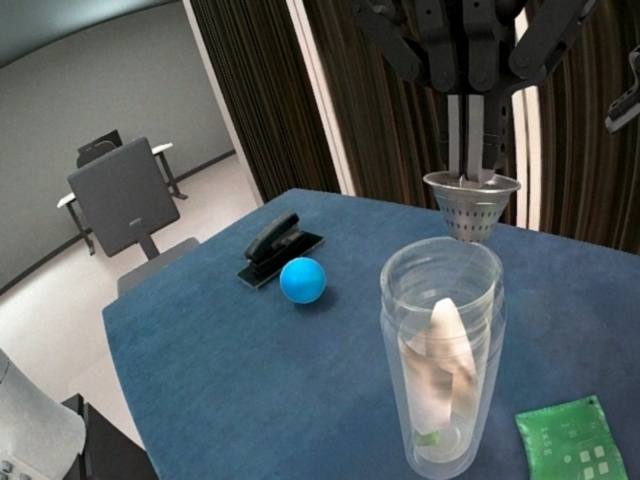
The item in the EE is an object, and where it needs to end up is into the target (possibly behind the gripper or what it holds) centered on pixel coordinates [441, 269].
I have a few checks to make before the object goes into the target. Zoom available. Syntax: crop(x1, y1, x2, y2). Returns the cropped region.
crop(350, 130, 640, 420)
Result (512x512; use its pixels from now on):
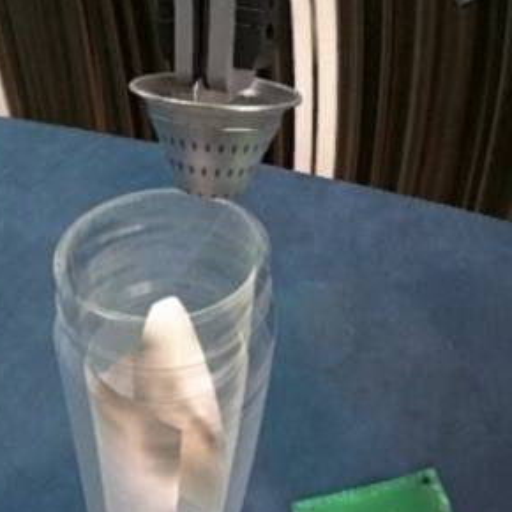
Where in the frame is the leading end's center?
[209, 185]
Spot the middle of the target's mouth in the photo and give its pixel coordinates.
[161, 246]
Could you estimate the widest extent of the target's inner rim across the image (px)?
193 px
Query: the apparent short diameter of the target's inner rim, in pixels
122 px
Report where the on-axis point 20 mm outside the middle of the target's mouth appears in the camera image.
[155, 177]
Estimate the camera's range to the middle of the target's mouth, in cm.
14.7 cm
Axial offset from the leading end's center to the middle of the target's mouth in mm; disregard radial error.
3.0 mm
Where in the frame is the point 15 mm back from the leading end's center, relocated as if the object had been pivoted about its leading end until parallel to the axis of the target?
[207, 136]
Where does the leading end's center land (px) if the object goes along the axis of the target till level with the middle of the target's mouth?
[209, 194]
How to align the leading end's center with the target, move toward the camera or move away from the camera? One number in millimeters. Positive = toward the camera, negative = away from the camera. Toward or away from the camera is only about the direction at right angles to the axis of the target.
22.0
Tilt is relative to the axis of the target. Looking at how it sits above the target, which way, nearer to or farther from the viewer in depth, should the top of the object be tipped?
Toward the viewer
